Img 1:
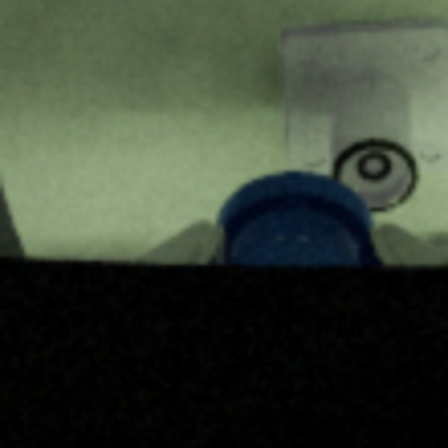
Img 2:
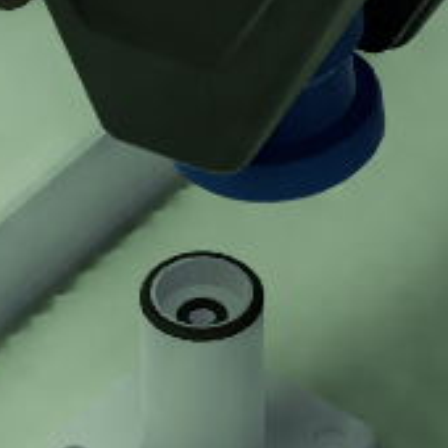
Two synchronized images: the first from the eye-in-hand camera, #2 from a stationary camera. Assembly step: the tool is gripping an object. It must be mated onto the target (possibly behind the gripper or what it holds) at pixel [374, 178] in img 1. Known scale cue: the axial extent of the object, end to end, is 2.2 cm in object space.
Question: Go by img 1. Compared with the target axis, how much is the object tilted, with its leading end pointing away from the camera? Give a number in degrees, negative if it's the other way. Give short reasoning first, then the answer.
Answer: If it were straight, the object would be seen about 33° from end-on
It's seen about 40° from end-on
Its back end leans 40 - 33 = 7° away from the camera, so its leading end points towards the camera
Final answer: -7
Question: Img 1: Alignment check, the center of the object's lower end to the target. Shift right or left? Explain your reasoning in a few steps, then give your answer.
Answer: Leading end at (294, 228), target at (374, 178)
Gap along the axis ≈ 8.8 mm
Pushed straight on, it lands at (295, 180)
Its miss has a component of 79.5 px left
Scale that way ≈ 10.36 px/mm
Offset = 79.5 / 10.36 = 7.7 mm
Final answer: Right
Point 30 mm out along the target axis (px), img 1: (386, 363)
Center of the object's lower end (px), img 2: (276, 136)
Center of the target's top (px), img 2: (201, 291)
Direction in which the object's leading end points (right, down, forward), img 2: [0.11, 0.76, 0.64]
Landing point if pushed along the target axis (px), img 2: (276, 231)
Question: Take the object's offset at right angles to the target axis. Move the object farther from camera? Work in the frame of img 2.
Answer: No
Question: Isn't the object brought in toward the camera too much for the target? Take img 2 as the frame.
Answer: No
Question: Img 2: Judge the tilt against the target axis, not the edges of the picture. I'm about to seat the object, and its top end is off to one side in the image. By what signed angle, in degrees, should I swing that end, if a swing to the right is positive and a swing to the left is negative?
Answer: 5°
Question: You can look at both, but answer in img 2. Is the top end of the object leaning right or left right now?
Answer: Left
